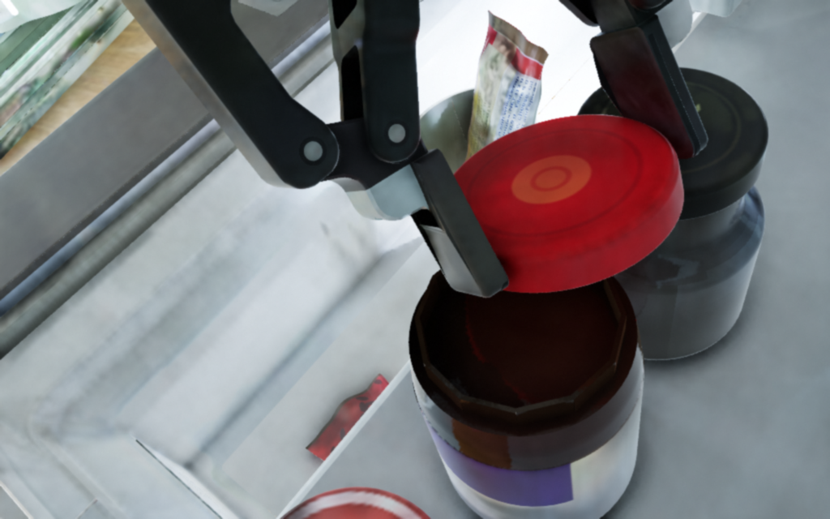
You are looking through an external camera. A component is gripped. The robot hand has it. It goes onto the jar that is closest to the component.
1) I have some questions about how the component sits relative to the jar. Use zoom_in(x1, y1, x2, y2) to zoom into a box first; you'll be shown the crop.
zoom_in(310, 89, 740, 519)
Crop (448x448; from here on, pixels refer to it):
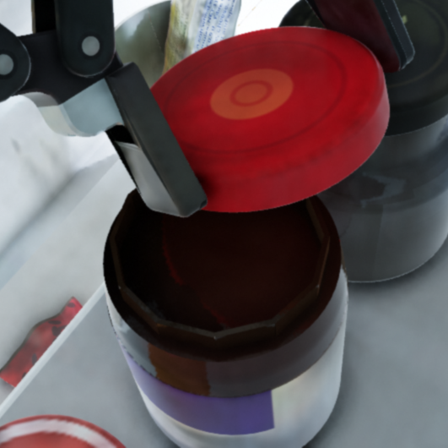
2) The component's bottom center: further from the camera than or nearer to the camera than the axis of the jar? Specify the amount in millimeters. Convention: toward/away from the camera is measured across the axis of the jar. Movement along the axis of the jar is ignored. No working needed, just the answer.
22.0 mm further
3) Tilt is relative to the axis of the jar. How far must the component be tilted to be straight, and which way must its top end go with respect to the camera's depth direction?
13 degrees, top end toward the camera
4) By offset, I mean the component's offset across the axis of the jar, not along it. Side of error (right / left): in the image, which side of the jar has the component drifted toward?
Right
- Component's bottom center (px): (260, 127)
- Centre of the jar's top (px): (216, 236)
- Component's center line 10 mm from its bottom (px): (251, 96)
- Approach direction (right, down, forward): [0.18, 0.60, 0.78]
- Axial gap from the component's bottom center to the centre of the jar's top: 16.5 mm
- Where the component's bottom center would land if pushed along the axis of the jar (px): (262, 165)
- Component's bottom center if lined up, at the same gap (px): (211, 200)
